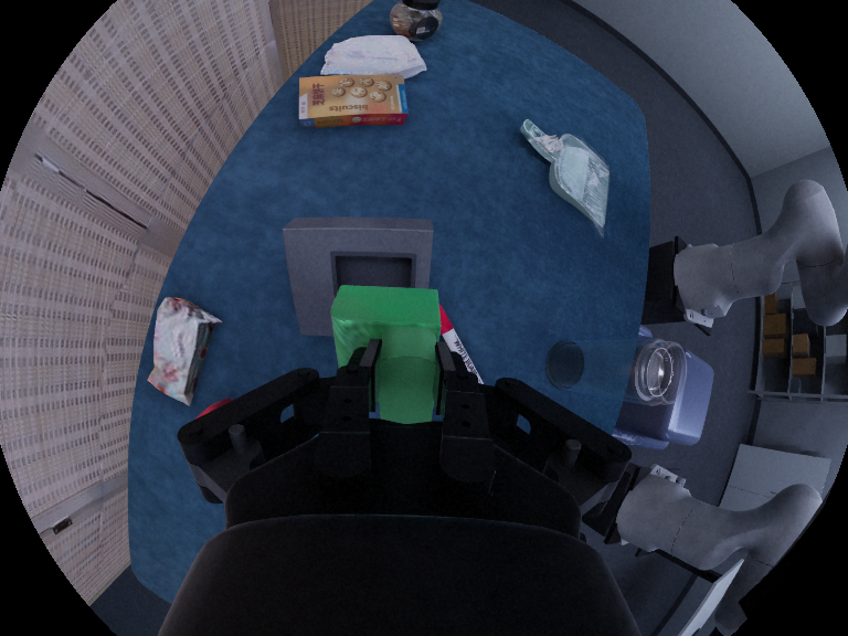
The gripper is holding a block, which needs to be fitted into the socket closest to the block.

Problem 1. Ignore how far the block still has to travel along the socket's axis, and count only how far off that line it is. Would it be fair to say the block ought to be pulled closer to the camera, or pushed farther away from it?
pushed
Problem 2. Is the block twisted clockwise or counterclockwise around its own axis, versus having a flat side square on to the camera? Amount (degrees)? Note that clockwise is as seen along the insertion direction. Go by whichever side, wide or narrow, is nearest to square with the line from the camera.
Counterclockwise, 6 degrees
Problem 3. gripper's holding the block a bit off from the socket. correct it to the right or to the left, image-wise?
to the left
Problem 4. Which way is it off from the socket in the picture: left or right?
Right
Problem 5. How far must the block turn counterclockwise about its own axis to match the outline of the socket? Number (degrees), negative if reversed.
0
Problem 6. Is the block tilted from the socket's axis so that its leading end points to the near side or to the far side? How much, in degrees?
0 degrees
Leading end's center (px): [388, 328]
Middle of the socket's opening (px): [373, 292]
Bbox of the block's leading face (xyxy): [339, 284, 438, 365]
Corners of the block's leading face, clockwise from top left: [339, 284], [438, 288], [429, 365], [348, 361]
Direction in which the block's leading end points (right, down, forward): [-0.01, -0.58, 0.81]
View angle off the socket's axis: 31 degrees
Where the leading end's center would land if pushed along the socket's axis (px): [393, 282]
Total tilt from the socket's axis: 1 degree
